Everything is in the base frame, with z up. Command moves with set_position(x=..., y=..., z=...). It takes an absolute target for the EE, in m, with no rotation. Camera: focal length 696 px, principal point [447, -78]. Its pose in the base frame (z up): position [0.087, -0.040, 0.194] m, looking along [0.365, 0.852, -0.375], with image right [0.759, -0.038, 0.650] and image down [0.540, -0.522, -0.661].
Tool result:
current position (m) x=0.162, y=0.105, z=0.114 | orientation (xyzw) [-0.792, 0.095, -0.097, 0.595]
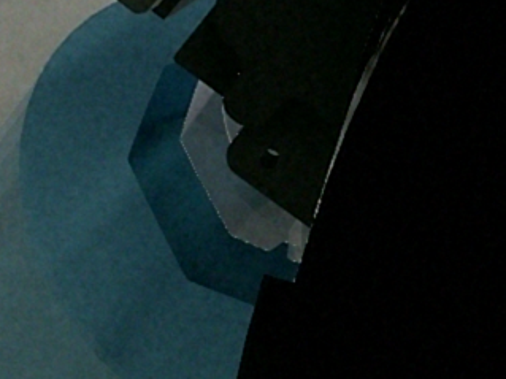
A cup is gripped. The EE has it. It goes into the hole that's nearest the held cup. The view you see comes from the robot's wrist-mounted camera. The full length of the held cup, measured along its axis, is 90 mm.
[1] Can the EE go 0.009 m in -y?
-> set_position(x=0.162, y=0.096, z=0.114)
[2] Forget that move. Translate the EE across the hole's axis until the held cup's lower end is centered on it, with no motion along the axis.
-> set_position(x=0.160, y=0.102, z=0.114)
